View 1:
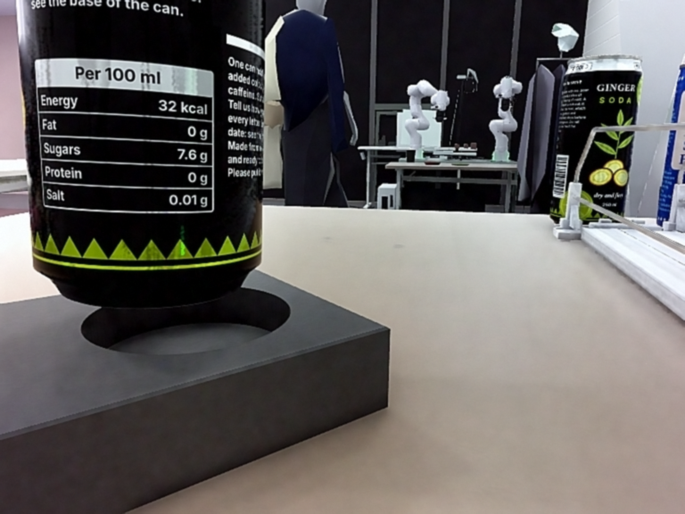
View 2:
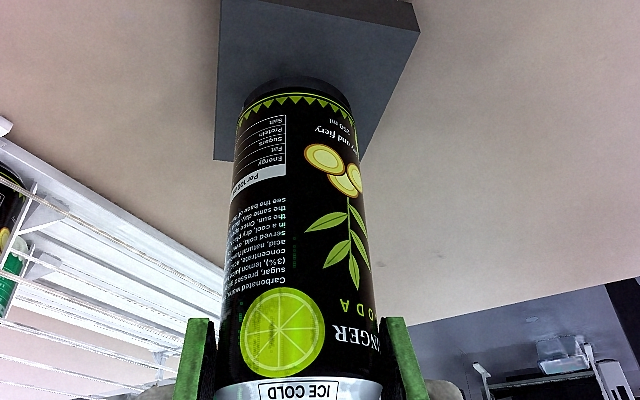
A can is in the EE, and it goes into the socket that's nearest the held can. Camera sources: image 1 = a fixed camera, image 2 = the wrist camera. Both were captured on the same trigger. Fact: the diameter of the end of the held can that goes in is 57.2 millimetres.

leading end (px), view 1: [155, 286]
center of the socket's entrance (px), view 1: [191, 313]
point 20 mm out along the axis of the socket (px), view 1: [187, 247]
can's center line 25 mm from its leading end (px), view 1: [153, 194]
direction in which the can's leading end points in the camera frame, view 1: [-0.04, 0.98, 0.18]
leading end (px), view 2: [296, 120]
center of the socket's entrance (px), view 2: [297, 120]
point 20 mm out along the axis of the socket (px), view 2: [297, 148]
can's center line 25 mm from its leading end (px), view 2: [296, 160]
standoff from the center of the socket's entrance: 11 mm
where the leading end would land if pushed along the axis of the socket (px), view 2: [296, 105]
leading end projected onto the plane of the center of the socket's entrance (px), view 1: [158, 323]
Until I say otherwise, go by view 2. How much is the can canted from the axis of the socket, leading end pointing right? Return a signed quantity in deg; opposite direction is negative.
0
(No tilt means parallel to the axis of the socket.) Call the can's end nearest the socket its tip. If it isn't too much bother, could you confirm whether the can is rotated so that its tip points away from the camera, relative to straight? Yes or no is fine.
No
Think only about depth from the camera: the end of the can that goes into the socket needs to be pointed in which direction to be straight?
Away from the camera
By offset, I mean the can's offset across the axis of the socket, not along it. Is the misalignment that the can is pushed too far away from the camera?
No
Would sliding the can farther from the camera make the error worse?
No
